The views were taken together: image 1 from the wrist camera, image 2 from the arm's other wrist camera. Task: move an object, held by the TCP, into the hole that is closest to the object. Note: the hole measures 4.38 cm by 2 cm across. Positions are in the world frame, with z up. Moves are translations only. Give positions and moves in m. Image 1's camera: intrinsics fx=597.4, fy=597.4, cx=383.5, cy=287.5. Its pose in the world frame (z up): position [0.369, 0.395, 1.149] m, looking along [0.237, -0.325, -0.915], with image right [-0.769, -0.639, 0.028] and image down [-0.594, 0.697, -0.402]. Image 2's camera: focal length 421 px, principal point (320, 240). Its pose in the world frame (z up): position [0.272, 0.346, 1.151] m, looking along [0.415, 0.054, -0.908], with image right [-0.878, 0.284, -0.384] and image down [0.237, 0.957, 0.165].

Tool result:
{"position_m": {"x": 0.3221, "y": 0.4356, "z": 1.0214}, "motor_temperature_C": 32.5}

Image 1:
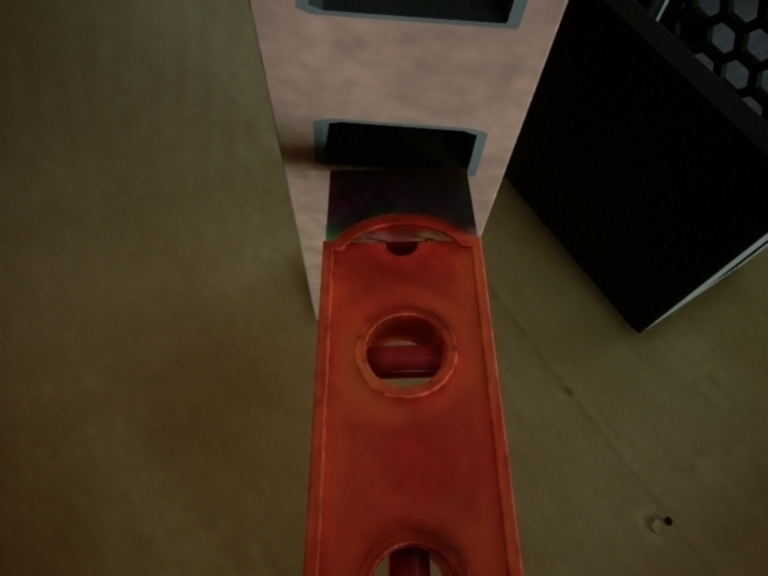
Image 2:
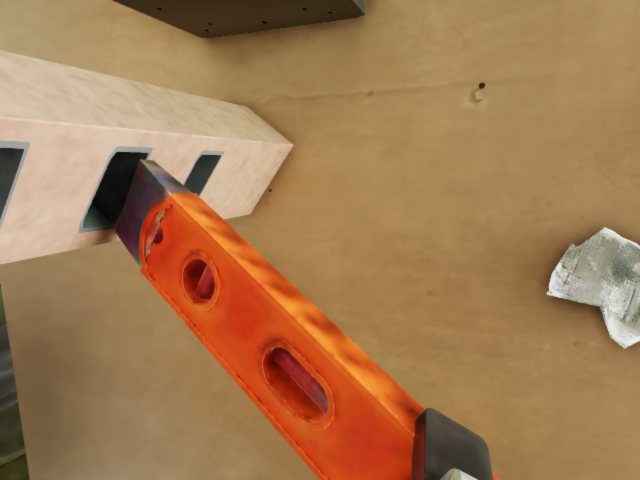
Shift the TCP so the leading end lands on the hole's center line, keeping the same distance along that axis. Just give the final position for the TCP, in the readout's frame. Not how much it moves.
{"x": 0.3226, "y": 0.4360, "z": 1.0278}
